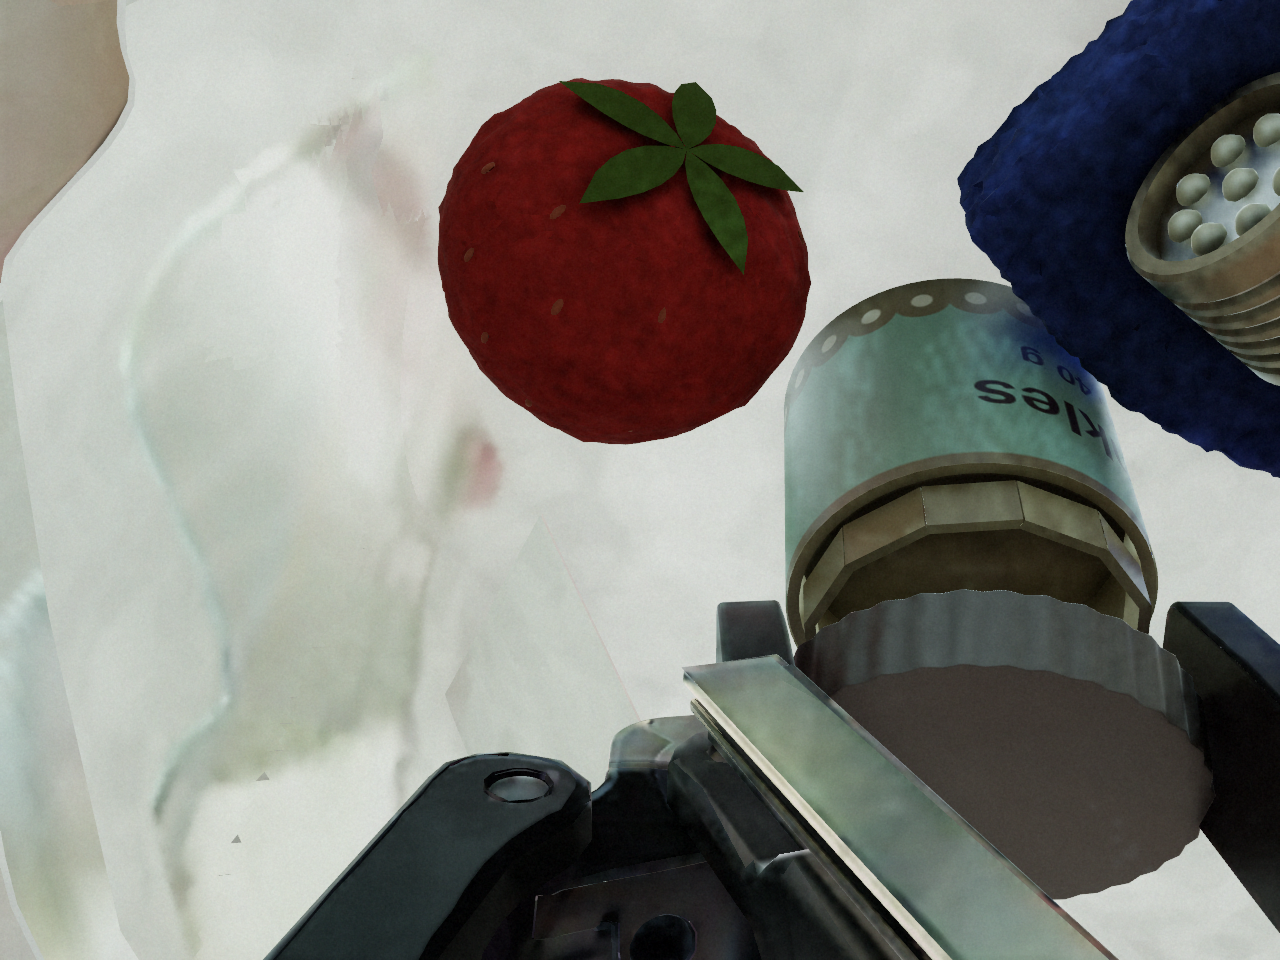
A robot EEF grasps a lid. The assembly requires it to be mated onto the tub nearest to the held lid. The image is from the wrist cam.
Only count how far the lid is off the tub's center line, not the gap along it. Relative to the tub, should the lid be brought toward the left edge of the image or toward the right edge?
It should be brought toward the right edge.

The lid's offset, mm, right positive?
-0.7 mm

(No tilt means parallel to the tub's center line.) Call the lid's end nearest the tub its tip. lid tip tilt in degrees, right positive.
6

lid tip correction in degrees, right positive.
-6

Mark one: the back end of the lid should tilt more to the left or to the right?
right

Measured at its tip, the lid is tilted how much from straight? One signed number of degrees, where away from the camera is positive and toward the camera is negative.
-5°

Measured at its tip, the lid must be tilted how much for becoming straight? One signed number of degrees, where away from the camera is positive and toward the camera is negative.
+5°

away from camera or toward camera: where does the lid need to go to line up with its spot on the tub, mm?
away from camera, 2.0 mm
